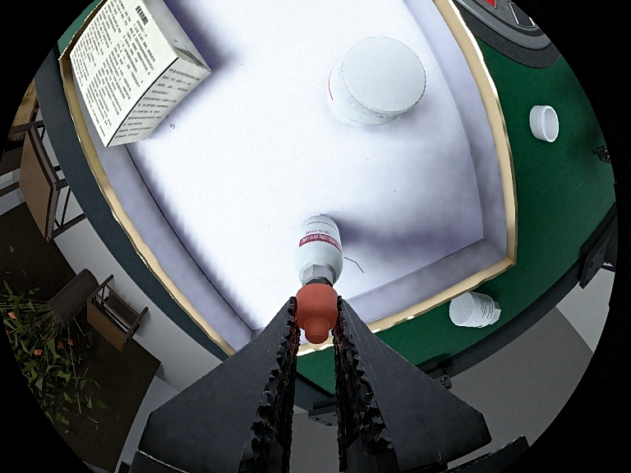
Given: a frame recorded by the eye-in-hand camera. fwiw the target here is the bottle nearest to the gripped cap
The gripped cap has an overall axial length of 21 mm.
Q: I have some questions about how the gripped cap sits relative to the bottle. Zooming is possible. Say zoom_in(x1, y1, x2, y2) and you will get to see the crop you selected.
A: zoom_in(270, 270, 380, 380)
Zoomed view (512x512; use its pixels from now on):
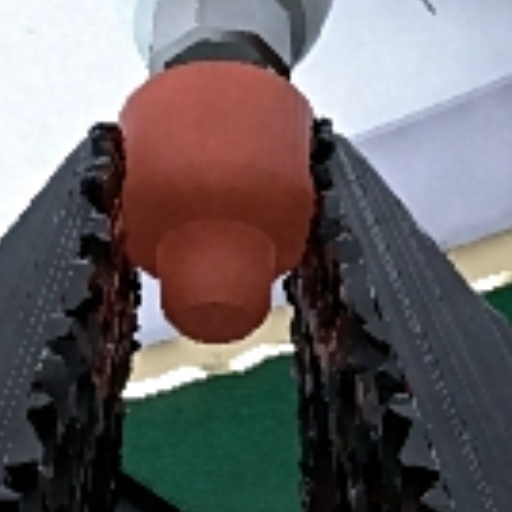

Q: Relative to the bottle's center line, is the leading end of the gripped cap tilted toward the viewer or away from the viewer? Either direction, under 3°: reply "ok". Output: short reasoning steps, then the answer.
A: If it were straight, the gripped cap would be seen about 42° from end-on
It's seen about 48° from end-on
Its rear end leans 48 - 42 = 6° away from the viewer, so its leading end points toward the viewer
Answer: Toward

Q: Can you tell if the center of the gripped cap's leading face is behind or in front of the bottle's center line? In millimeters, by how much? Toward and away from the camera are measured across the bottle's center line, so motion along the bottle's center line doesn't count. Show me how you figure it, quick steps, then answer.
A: Leading end at (217, 132), bottle at (218, 86)
Gap along the axis ≈ 4.3 mm
Pushed straight on, it lands at (217, 103)
Its miss has a component of 16.1 px away from the viewer
Scale that way ≈ 7.95 px/mm
Offset = 16.1 / 7.95 = 2.0 mm
Answer: 2.0 mm behind

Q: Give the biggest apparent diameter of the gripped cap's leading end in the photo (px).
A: 204

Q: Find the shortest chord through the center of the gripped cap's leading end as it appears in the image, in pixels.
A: 136

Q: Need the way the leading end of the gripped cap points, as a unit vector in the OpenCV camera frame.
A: [0.01, -0.52, 0.85]

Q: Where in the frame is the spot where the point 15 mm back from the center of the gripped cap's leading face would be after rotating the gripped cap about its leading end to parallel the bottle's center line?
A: (216, 252)

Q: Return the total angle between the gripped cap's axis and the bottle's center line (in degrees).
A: 6
